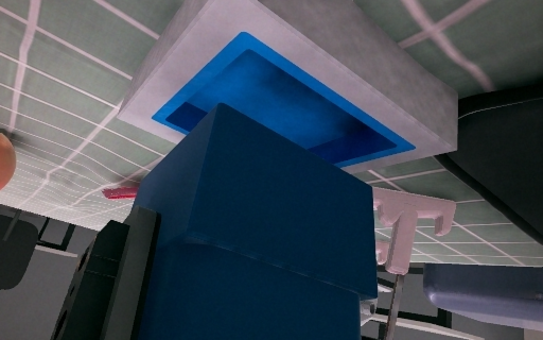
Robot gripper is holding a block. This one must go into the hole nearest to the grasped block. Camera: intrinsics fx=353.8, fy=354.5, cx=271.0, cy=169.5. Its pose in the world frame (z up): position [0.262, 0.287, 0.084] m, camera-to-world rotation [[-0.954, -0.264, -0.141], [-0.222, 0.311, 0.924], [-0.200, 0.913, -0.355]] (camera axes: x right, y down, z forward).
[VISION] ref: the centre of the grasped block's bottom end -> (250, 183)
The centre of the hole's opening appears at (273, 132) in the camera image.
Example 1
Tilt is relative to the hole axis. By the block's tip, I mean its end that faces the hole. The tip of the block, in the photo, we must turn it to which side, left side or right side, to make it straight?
right
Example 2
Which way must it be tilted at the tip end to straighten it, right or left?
right
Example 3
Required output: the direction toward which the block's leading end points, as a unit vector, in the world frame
[0.05, 0.20, -0.98]
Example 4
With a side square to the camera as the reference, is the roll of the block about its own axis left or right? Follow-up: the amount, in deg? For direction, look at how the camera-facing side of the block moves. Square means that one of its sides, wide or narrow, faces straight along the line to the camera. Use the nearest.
right, 30 degrees
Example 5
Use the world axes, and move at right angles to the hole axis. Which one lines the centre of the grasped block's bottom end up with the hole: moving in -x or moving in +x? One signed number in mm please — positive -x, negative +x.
3.1
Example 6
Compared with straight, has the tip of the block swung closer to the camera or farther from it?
farther
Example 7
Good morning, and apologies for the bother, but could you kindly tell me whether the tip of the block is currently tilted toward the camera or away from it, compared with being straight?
Away
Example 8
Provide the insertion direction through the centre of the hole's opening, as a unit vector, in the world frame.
[0.00, 0.00, -1.00]
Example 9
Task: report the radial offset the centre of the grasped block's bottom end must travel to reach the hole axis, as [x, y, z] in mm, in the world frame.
[-3.1, -6.9, 0.0]
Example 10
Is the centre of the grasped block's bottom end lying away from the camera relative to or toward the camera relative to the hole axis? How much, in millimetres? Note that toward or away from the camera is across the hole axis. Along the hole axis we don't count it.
away, 6.5 mm
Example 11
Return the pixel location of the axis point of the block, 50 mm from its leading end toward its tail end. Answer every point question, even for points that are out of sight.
(228, 328)
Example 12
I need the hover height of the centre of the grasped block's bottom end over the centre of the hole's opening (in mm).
19.8 mm
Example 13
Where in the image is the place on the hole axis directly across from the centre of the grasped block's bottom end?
(262, 180)
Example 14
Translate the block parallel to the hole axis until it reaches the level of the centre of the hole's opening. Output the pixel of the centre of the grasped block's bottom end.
(261, 137)
